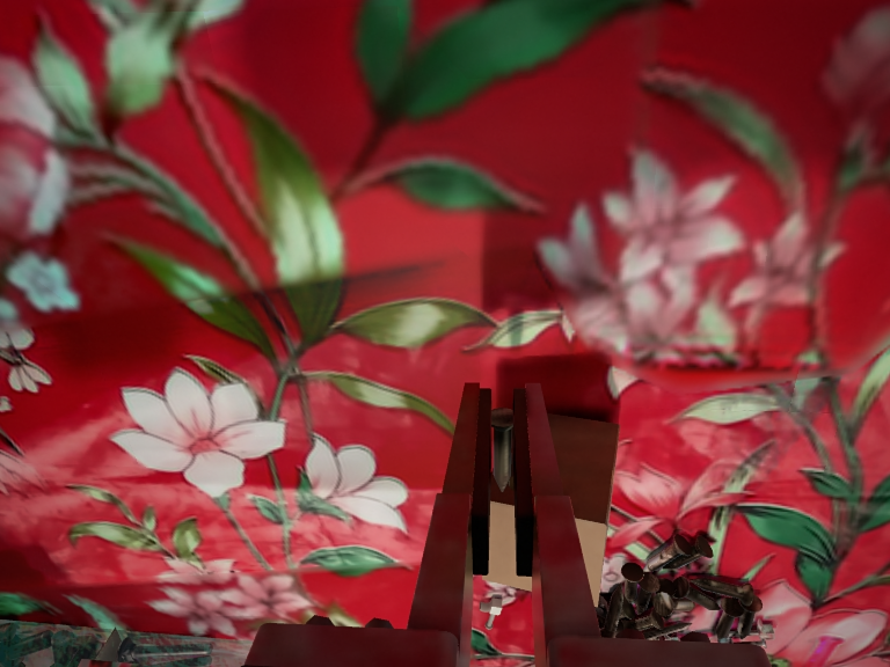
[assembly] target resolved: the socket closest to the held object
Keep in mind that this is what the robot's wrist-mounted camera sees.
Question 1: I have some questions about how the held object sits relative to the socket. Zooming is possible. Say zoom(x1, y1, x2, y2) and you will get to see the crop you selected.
zoom(430, 400, 610, 580)
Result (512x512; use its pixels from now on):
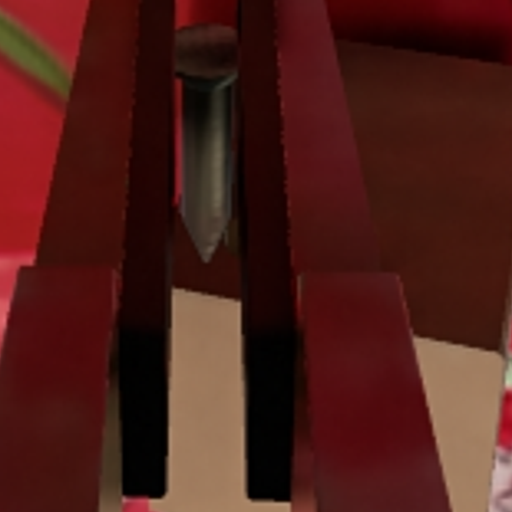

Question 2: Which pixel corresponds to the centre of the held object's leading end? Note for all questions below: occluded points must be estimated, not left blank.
(206, 260)

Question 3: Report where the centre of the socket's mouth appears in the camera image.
(264, 238)

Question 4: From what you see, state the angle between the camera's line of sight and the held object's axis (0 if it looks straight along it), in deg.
48 degrees

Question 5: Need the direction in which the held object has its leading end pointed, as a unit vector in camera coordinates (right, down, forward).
[0.04, 0.88, 0.47]

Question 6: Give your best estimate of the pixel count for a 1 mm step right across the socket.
10.4

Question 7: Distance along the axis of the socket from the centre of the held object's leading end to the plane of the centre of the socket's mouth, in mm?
2.9 mm

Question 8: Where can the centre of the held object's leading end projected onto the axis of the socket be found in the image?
(264, 216)

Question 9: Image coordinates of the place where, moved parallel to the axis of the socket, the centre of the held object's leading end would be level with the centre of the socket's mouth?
(206, 283)

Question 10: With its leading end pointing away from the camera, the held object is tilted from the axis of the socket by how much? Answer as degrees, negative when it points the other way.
-1

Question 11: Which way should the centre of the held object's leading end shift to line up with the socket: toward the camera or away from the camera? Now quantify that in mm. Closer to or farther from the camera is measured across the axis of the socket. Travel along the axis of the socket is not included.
away, 6.3 mm

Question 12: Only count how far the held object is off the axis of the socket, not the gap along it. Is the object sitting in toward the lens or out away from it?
in

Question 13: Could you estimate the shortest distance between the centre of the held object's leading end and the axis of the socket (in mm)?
8.3 mm
